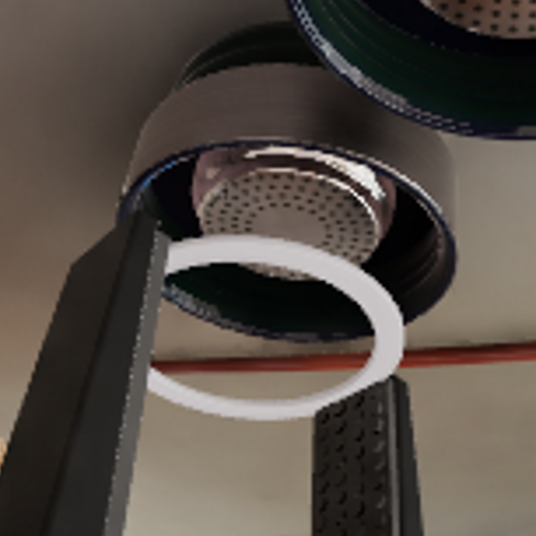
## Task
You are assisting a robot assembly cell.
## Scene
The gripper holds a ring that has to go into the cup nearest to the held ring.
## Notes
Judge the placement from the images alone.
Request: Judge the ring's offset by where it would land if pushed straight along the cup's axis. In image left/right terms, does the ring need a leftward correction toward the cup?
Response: No
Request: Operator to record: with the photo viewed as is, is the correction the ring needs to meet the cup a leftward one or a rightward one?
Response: Rightward
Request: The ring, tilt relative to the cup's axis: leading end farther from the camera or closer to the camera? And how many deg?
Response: Farther, 6 degrees
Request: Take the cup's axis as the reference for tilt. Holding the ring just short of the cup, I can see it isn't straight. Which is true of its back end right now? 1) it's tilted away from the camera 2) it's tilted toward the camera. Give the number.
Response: 2
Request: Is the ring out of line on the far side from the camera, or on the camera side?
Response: On the far side from the camera, 4.2 mm.
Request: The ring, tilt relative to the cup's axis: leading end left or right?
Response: Left
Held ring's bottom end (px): x=249, y=335
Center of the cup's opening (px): x=283, y=258
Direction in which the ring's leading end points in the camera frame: [0.10, -0.74, 0.66]
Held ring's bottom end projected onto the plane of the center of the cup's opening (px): x=261, y=266
